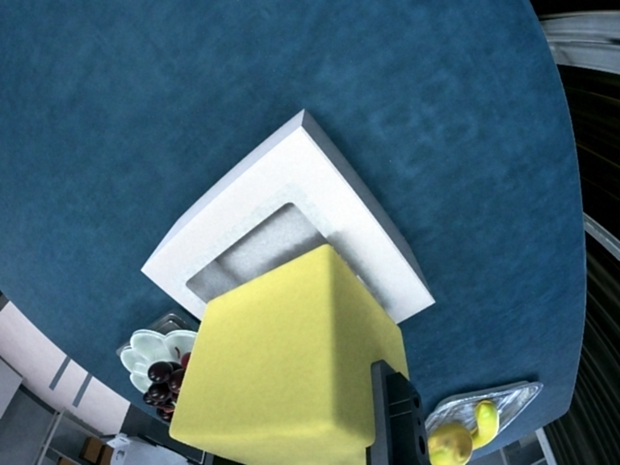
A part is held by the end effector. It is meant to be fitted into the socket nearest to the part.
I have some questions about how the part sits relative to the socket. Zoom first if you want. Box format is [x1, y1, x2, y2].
[80, 85, 460, 465]
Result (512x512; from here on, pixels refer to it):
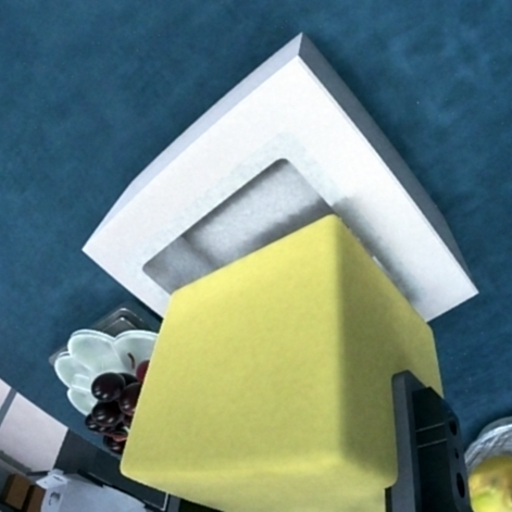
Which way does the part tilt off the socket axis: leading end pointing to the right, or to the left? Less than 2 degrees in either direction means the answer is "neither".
neither
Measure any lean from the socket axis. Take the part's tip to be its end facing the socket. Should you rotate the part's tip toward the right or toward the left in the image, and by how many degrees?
Toward the left, 2°
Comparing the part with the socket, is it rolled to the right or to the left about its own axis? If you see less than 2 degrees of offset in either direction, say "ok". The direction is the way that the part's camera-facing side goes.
right
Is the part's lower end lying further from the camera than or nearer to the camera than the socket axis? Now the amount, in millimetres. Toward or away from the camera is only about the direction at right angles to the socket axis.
further, 3.4 mm
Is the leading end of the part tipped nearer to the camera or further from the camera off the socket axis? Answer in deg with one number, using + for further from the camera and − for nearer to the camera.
-8
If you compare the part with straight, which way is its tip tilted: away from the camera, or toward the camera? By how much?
Toward the camera, 8 degrees
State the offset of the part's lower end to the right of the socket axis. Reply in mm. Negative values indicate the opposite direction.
12.9
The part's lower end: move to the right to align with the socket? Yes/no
no
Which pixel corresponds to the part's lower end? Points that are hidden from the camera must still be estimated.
(305, 313)
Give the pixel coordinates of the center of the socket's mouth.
(271, 284)
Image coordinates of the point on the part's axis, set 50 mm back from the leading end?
(296, 445)
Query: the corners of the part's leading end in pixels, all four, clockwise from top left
(170, 289), (334, 208), (432, 327), (286, 374)
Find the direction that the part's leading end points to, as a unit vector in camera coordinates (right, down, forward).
[0.04, -0.61, 0.79]
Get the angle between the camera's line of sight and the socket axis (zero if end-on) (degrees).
42 degrees
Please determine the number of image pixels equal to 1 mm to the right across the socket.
2.7
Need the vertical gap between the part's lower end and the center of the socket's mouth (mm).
10.4 mm
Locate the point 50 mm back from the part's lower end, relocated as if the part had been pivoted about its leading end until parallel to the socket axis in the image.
(302, 437)
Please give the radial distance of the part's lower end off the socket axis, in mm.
13.3 mm
